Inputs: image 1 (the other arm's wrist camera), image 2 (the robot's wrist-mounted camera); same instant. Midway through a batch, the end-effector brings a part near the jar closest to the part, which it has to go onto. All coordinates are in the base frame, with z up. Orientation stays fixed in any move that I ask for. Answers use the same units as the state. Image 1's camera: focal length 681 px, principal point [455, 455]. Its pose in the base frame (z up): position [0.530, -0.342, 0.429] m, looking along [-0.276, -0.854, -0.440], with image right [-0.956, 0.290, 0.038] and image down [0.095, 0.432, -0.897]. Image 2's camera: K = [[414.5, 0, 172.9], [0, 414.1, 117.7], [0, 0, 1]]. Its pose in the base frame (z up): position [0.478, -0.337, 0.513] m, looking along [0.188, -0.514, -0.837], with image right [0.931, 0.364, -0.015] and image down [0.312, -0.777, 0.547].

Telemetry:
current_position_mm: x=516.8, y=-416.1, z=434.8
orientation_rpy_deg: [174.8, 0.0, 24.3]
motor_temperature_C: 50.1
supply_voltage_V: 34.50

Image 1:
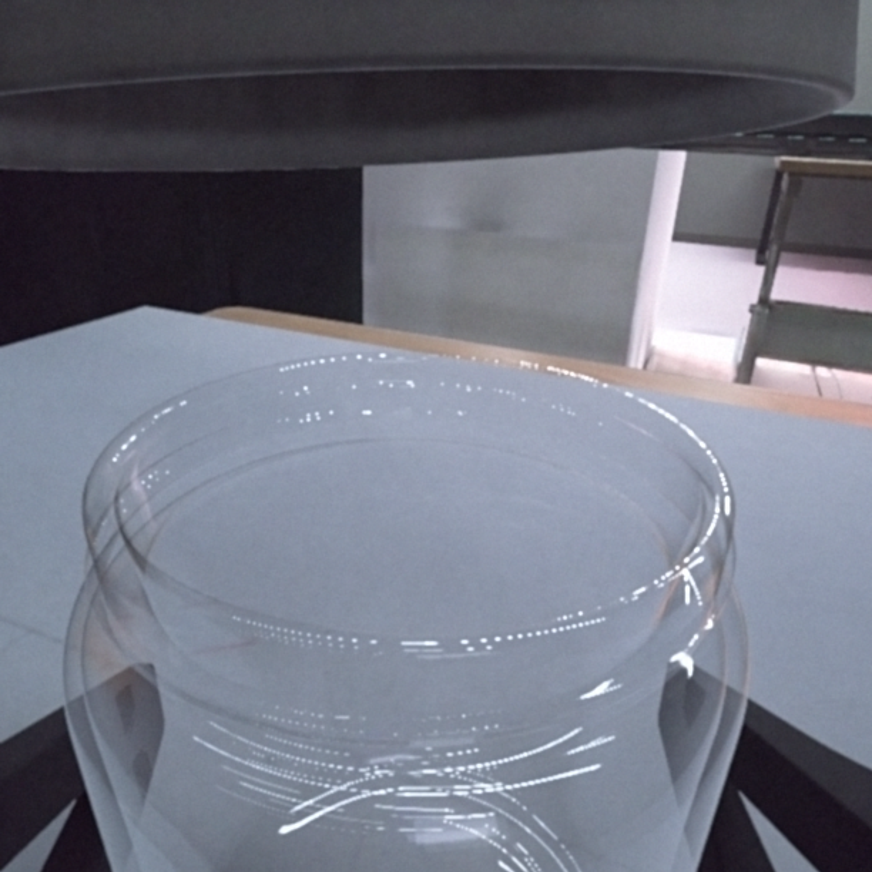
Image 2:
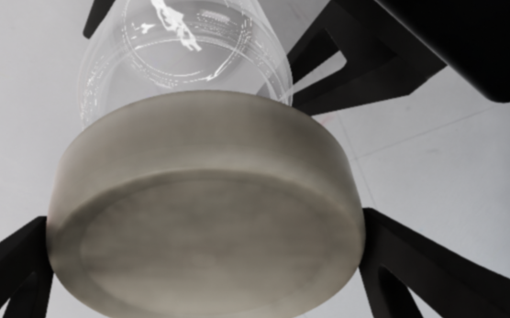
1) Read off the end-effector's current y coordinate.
-416.1
